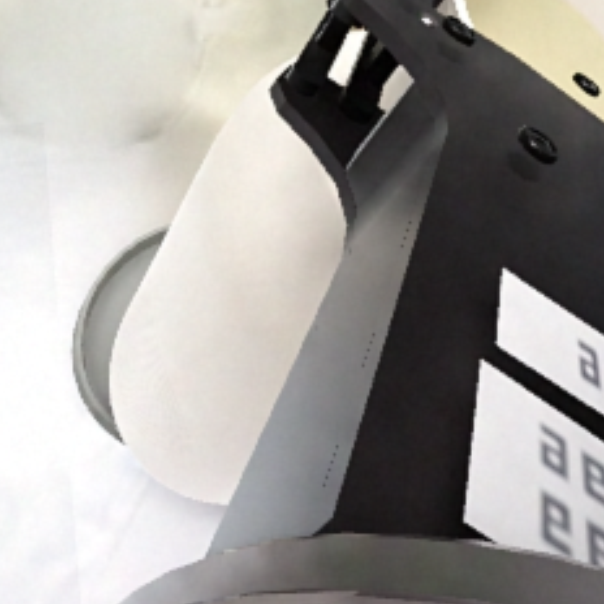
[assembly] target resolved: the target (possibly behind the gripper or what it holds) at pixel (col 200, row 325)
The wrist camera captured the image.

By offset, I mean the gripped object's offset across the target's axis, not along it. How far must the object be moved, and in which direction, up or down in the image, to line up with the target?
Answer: 20.7 mm up
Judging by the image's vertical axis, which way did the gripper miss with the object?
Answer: Down
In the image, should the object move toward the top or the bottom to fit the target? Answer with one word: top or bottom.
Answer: top
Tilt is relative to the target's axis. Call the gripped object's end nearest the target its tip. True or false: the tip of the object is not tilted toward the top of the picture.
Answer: True
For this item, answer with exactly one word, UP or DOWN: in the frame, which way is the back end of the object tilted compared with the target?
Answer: UP
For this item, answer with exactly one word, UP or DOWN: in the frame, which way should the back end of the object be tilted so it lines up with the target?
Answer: DOWN
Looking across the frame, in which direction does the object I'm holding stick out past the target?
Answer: To the right.
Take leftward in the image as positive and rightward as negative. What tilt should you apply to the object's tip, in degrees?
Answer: -7.4°
